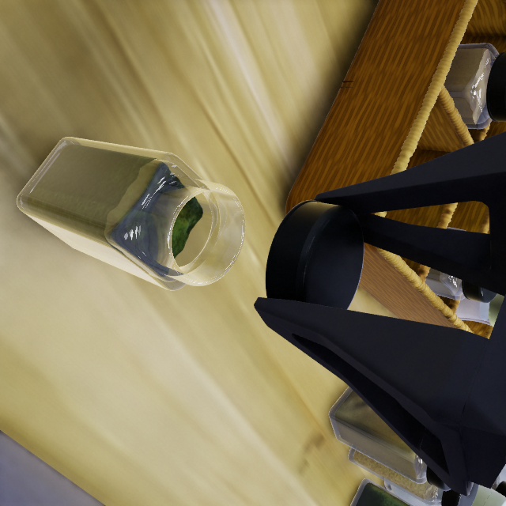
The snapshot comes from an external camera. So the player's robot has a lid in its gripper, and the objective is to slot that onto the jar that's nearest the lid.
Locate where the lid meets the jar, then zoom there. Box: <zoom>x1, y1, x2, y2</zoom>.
<zoom>130, 120, 390, 380</zoom>
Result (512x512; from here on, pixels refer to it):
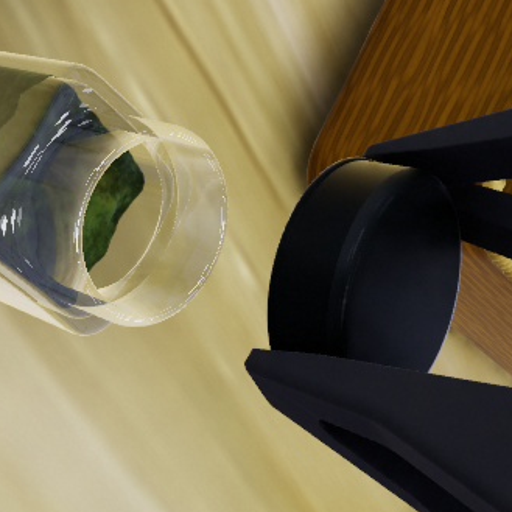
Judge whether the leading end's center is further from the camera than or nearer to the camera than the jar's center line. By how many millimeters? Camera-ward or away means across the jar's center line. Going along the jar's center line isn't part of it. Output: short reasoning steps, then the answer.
Leading end at [339, 280], jar at [157, 226]
Gap along the axis ≈ 28.5 mm
Pushed straight on, it lands at [226, 247]
Its miss has a component of 72.3 px further from the camera
Scale that way ≈ 3.83 px/mm
Offset = 72.3 / 3.83 = 18.9 mm
Answer: 18.9 mm further
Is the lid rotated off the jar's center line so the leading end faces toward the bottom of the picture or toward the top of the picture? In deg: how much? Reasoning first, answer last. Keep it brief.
Leading end at [339, 280]
10 mm back along its center line: [388, 291]
If it were straight, that would be at [384, 293]
The difference has a component of 2.9 px toward the top of the picture
At about 5.89 px/mm, that's 2.9 / 5.89 = 0.5 mm
Its back end leans asin(0.5 / 10) = 3° that way, so its leading end points toward the bottom of the picture
Answer: 3° down
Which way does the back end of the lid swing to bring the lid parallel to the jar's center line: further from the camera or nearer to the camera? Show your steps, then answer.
If it were straight, the lid would be seen about 52° from end-on
It's seen about 60° from end-on
Its back end leans 60 - 52 = 8° further from the camera, so its leading end points nearer to the camera
Answer: Nearer
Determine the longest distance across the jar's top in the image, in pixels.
208
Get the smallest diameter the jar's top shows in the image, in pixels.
154
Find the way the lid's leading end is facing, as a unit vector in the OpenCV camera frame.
[-0.79, -0.18, 0.58]
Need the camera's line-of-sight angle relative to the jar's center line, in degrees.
42
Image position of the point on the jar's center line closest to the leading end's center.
[271, 259]
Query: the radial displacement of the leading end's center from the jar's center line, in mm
18.9
